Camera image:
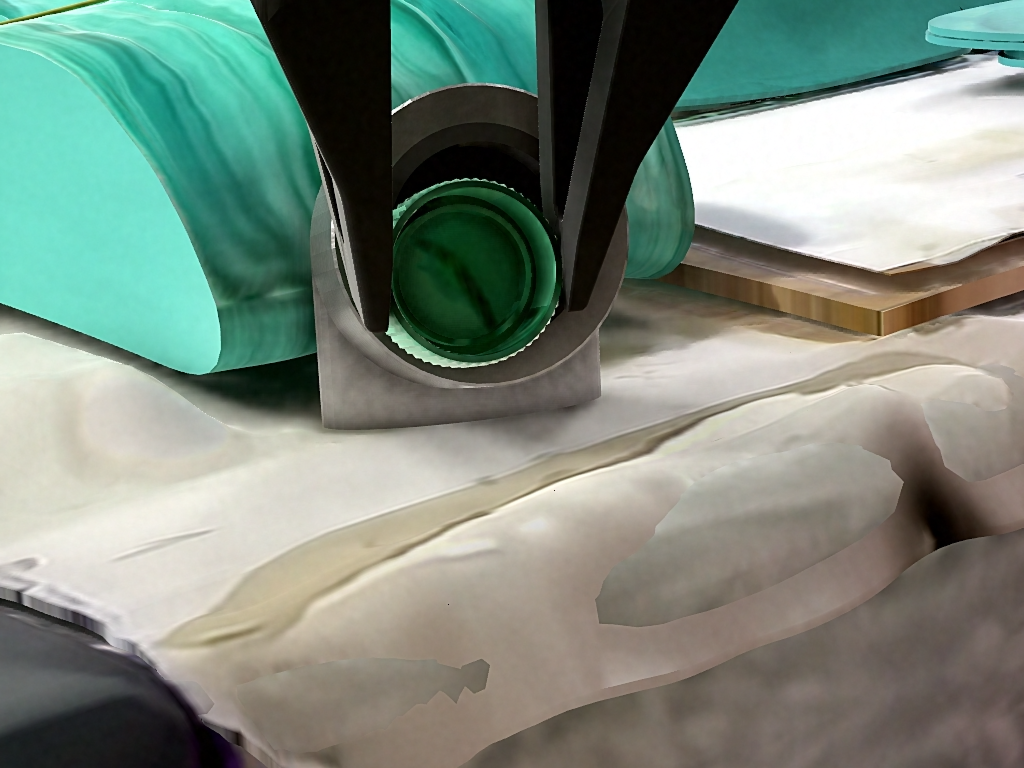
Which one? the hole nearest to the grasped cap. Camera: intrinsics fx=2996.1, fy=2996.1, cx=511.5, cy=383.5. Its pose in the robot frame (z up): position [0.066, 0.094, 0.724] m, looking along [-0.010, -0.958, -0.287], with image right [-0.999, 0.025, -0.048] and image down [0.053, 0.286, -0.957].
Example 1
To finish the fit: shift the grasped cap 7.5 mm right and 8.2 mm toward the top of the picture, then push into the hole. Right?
Yes. It's already straight, so go ahead.
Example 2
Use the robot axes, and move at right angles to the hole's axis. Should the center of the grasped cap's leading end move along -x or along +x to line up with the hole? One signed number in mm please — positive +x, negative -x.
-7.8
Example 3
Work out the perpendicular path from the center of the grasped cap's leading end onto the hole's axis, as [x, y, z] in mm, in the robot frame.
[-7.8, -3.8, 7.0]
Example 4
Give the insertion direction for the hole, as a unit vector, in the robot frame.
[0.20, -0.94, -0.28]
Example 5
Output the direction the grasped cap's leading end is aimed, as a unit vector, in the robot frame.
[0.19, -0.94, -0.28]
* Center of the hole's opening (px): (482, 234)
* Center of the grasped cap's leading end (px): (455, 276)
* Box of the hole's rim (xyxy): [390, 141, 573, 327]
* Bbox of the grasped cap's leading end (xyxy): [364, 185, 544, 368]
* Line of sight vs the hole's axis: 12°
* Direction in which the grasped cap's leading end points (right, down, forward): [-0.20, 0.01, 0.98]
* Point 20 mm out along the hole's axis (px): (505, 227)
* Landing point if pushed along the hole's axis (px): (440, 280)
